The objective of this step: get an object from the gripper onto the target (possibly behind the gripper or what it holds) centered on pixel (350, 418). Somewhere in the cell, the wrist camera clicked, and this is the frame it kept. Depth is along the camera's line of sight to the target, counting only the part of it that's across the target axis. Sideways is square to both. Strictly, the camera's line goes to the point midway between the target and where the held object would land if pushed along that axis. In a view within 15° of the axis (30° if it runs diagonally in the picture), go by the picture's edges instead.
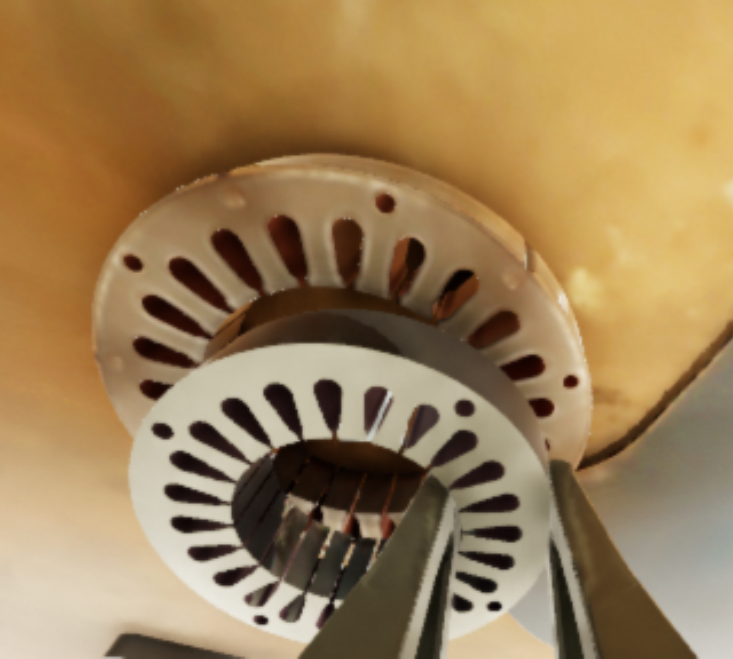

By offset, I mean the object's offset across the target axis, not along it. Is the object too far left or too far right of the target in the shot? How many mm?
Right, 10.5 mm

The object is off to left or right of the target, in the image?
Right

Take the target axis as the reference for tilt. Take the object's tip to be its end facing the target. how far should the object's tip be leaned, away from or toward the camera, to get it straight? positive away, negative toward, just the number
-5°

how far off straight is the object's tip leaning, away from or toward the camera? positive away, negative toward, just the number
+5°
